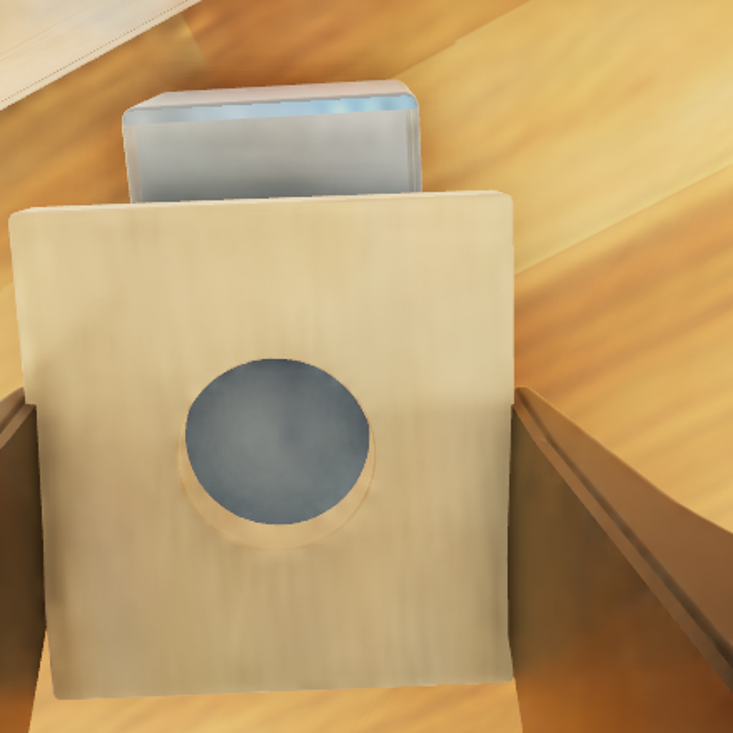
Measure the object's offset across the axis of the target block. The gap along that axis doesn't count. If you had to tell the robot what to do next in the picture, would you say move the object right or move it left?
I'd say move it right.
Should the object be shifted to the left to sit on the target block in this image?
No
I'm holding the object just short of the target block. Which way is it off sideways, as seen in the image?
Left.
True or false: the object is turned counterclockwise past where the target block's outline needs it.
False
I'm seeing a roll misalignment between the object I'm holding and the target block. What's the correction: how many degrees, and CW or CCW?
2° CCW
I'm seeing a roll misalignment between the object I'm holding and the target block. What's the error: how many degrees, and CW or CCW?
2° CW
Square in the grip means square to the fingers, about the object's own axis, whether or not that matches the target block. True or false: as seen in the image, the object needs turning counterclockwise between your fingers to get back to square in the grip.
False
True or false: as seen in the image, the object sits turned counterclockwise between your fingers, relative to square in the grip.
True
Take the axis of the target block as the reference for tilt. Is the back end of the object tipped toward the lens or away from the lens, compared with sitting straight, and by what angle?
Toward the lens, 5°
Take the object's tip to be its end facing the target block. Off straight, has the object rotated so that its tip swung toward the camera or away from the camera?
Away from the camera
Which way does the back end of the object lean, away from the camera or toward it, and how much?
Toward the camera, 5 degrees.
